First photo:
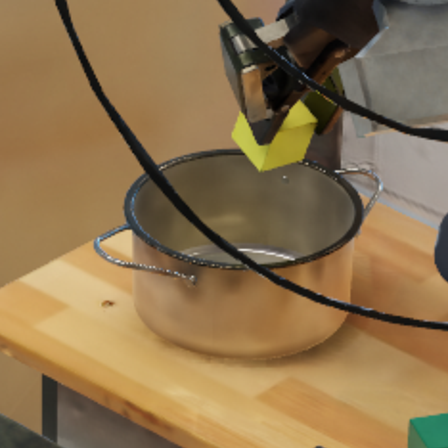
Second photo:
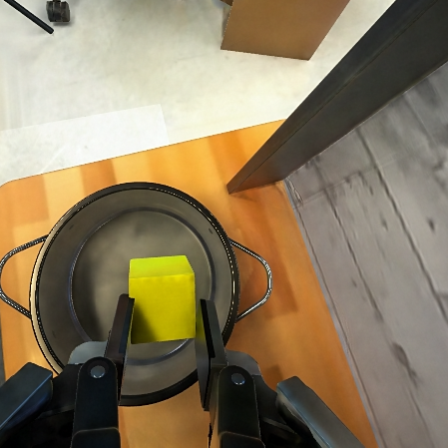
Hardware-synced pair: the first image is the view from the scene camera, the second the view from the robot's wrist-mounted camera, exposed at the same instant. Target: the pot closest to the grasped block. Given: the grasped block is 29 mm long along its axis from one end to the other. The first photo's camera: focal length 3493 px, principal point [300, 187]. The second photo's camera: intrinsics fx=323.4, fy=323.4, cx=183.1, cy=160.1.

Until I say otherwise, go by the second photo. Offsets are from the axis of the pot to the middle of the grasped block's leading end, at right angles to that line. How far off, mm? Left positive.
-14 mm

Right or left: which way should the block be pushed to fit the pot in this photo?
It should be pushed to the left.

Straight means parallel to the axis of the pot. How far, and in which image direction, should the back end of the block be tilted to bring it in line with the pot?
4° to the left

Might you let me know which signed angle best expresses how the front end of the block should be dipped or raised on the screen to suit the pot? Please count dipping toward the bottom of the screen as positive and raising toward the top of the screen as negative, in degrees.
+19°

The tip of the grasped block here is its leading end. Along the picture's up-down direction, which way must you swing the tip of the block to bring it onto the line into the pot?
Downward
